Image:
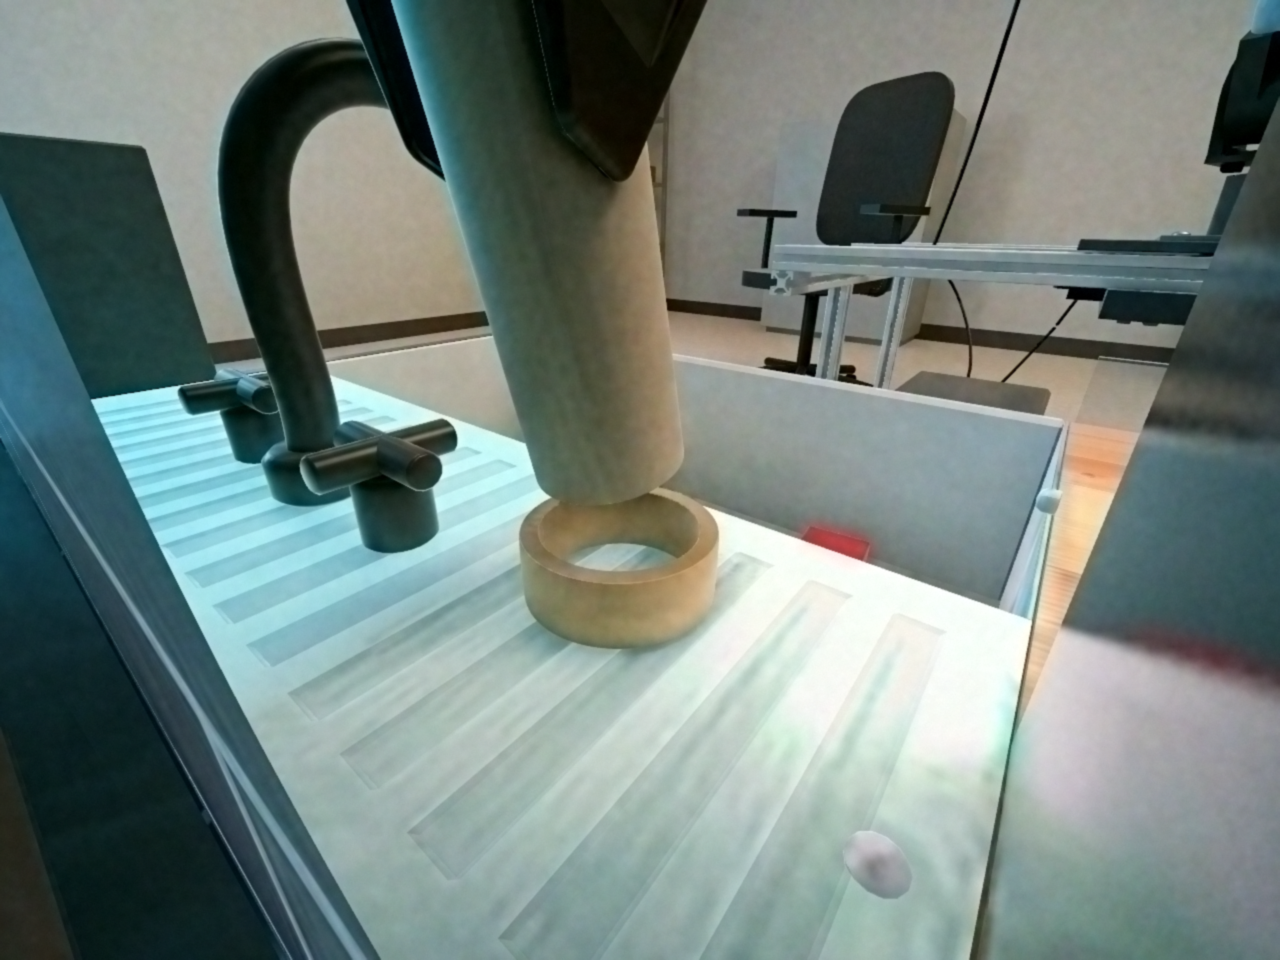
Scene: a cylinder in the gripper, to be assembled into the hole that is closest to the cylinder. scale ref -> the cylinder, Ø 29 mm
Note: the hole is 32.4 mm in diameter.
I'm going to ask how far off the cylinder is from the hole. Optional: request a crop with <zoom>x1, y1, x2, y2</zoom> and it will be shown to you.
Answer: <zoom>200, 0, 940, 740</zoom>
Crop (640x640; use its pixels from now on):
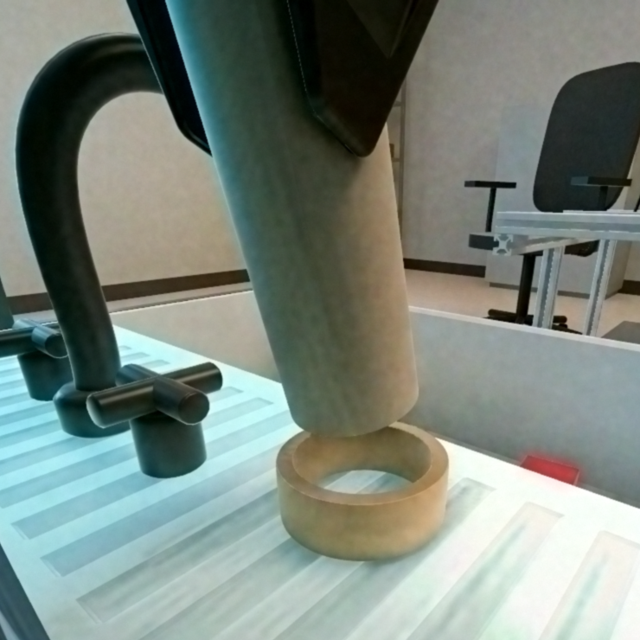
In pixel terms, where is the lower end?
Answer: (354, 399)
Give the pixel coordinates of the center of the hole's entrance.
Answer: (363, 453)
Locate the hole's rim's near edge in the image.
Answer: (363, 493)
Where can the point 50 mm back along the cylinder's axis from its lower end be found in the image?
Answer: (301, 146)
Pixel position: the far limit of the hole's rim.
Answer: (362, 423)
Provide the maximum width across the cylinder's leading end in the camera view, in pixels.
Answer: 130 px
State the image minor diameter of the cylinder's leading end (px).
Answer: 65 px
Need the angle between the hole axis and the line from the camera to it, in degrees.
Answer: 60°
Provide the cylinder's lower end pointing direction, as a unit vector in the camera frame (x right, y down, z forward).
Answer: [0.15, 0.83, 0.54]
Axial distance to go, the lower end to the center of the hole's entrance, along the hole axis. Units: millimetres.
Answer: 13.8 mm
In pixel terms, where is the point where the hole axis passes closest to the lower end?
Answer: (362, 400)
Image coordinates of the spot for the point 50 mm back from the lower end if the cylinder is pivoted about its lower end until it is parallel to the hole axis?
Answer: (351, 144)
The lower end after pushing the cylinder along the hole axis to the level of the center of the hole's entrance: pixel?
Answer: (355, 452)
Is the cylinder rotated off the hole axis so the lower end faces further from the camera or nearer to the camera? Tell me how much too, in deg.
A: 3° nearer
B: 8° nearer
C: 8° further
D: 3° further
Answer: C
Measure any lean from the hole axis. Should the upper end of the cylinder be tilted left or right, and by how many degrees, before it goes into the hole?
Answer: Right, 10 degrees
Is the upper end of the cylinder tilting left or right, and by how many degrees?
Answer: Left, 10 degrees
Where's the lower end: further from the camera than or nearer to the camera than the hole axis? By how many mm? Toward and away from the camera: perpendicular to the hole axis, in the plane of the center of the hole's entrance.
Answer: further, 0.6 mm
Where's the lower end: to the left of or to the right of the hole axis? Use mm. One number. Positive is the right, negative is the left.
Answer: -1.9
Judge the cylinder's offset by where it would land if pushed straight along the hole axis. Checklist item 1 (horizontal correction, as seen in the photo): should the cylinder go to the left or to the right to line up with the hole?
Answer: Right
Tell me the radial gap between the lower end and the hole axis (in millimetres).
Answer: 1.9 mm
